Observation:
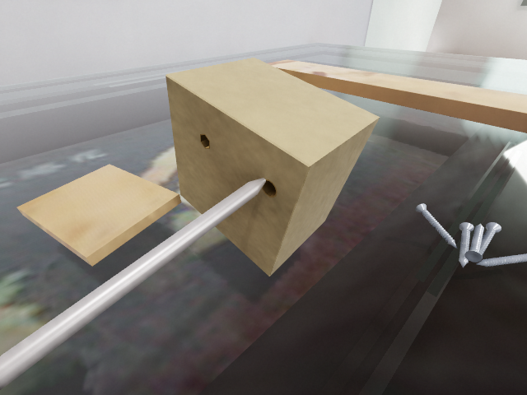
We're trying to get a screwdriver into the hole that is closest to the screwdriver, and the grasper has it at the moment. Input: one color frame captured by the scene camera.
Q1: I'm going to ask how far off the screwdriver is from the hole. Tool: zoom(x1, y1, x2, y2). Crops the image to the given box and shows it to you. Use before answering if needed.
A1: zoom(190, 140, 290, 240)
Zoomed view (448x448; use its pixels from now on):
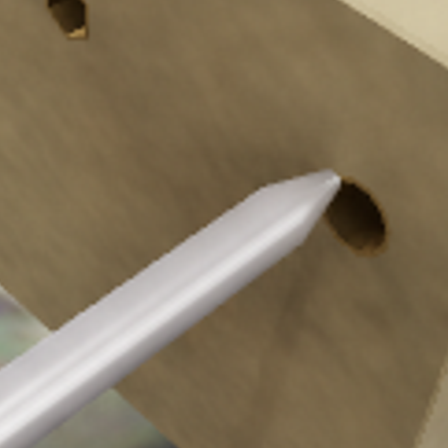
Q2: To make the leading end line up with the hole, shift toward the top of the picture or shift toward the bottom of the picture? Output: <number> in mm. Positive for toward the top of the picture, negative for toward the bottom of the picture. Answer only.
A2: -3
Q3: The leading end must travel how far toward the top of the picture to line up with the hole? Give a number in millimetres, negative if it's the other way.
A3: -3
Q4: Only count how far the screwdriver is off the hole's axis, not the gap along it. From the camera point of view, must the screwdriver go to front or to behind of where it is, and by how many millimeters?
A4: To behind, 1 mm
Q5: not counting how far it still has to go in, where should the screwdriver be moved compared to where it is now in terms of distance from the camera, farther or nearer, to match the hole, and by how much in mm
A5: farther, 1 mm
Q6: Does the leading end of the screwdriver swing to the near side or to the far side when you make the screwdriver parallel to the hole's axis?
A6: far side
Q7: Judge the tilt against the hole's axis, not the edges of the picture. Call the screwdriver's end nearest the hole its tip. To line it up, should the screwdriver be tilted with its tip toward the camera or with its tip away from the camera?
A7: Tilt it 3° with its tip away from the camera.
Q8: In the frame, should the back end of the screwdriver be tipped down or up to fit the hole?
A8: up
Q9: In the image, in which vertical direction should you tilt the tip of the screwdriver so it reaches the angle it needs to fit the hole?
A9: Down
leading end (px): (331, 179)
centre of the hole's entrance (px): (354, 216)
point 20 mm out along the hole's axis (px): (163, 345)
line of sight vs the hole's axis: 52°
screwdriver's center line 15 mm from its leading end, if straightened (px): (188, 270)
